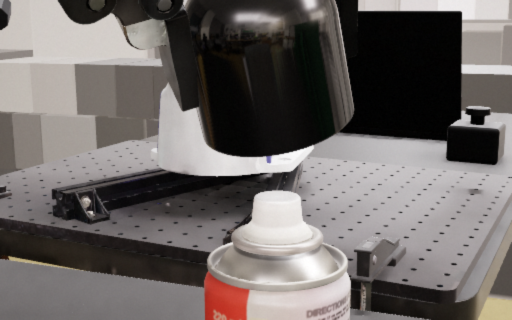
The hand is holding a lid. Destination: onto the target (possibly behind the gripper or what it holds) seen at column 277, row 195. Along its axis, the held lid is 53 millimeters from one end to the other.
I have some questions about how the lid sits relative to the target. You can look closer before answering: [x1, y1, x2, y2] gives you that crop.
[120, 0, 390, 270]
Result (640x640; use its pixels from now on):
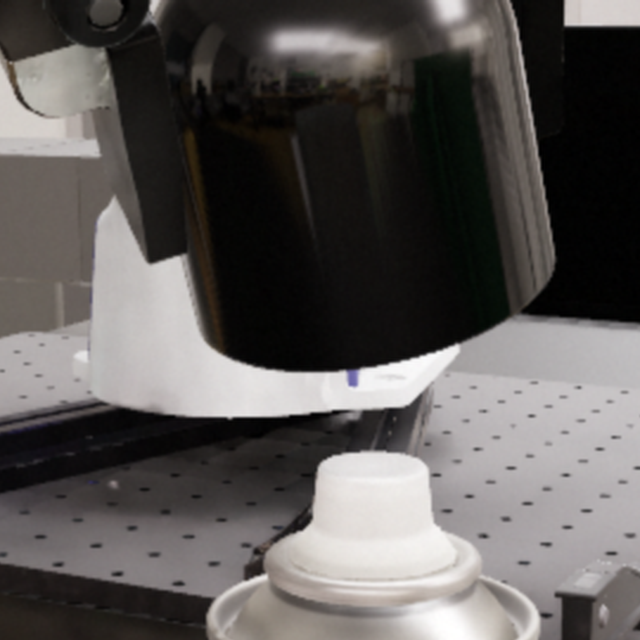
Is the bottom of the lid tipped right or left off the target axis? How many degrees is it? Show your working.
Bottom at (374, 285)
30 mm back along its center line: (334, 90)
If it were straight, that would be at (373, 76)
The difference has a component of 39.1 px left
At about 7.14 px/mm, that's 39.1 / 7.14 = 5.5 mm
Its rear end leans asin(5.5 / 30) = 11° that way, so its bottom points right
=> 11° right
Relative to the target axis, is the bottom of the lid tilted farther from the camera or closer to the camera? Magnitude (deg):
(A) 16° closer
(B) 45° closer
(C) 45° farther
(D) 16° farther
D
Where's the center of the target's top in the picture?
(372, 463)
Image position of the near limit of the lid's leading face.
(384, 366)
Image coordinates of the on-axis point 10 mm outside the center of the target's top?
(372, 398)
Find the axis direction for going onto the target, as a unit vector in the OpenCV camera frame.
[0.01, 0.98, 0.20]
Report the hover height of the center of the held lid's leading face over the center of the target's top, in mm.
26.8
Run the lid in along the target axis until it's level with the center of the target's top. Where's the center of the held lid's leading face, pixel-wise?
(374, 463)
